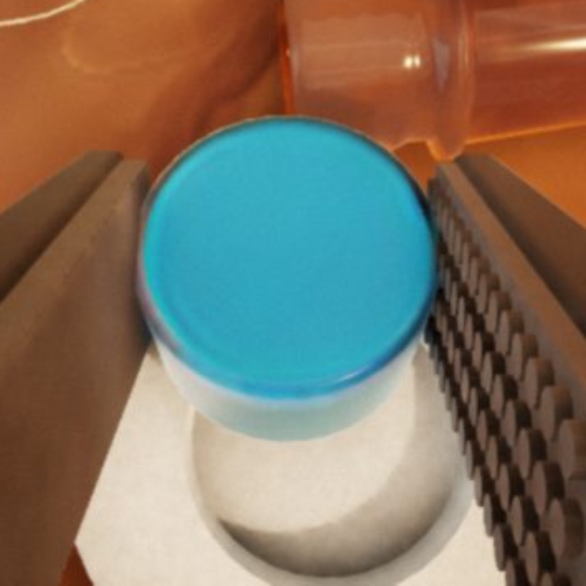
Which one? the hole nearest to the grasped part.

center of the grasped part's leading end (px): (286, 314)
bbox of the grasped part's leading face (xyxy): [155, 198, 418, 443]
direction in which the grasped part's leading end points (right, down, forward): [0.02, 0.38, 0.92]
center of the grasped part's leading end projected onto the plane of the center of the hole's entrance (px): (286, 317)
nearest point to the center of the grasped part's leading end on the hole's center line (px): (335, 450)

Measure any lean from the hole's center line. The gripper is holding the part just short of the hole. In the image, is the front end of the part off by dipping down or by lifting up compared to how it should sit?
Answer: down

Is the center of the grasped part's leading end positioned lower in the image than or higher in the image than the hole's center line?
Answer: higher

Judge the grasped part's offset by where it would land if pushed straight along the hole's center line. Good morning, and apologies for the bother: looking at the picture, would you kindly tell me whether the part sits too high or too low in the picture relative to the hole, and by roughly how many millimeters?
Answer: Too high, by 16.5 mm
